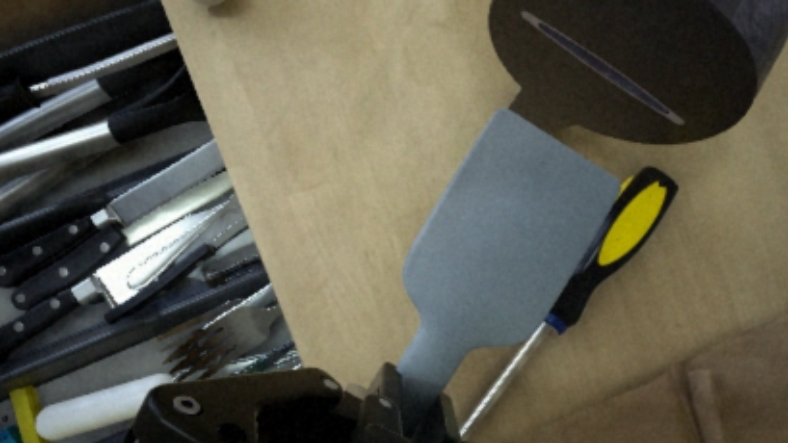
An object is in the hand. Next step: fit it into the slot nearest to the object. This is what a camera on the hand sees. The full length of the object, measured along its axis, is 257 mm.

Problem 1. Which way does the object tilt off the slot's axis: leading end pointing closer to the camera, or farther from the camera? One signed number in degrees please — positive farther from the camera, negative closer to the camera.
-9.3

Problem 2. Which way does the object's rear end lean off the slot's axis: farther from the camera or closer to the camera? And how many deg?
9.3 deg farther

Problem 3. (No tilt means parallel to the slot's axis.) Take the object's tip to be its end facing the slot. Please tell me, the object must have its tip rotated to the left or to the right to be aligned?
To the left.

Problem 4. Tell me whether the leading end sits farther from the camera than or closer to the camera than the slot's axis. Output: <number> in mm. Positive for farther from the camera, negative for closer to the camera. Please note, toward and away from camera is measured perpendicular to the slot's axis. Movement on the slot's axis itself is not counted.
0

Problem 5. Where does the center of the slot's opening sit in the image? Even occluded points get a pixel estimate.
[604, 69]

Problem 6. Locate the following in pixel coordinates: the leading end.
[563, 144]

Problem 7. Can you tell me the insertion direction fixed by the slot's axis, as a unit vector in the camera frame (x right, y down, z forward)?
[0.50, -0.87, 0.04]

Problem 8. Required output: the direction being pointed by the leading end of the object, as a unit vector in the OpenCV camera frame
[0.50, -0.86, -0.13]

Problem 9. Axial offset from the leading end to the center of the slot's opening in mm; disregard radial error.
31 mm

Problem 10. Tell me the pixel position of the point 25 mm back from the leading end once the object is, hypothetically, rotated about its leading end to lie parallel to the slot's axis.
[529, 205]

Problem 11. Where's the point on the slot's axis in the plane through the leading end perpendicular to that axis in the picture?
[562, 143]

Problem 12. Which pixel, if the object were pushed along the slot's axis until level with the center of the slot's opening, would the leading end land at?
[606, 69]
